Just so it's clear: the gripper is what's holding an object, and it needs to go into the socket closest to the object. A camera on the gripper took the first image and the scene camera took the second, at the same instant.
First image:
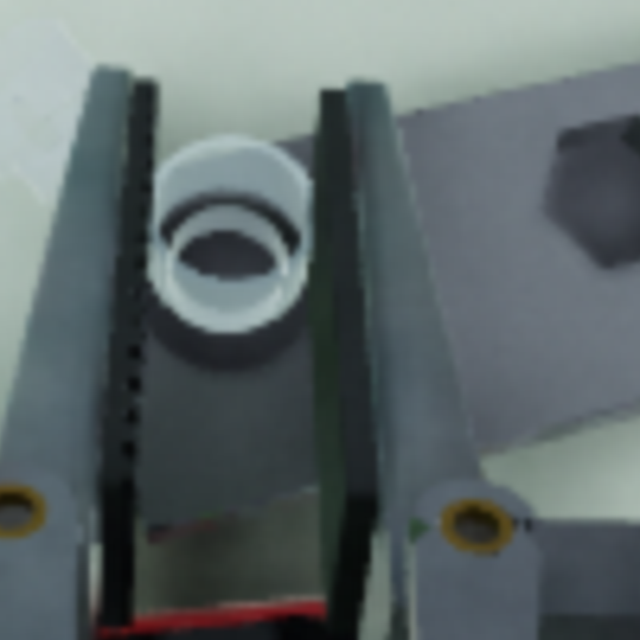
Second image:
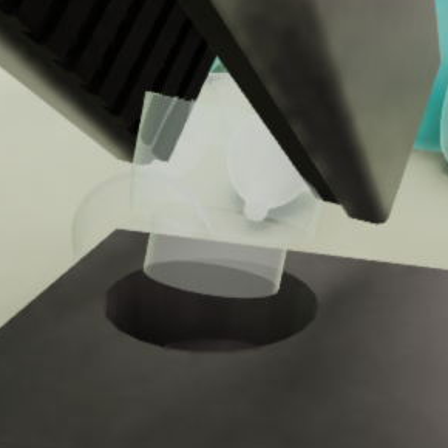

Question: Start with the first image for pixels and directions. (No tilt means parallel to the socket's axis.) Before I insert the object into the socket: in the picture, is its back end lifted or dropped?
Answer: Lifted
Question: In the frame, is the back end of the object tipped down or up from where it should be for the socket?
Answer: up
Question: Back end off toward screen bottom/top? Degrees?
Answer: Toward screen top, 13°
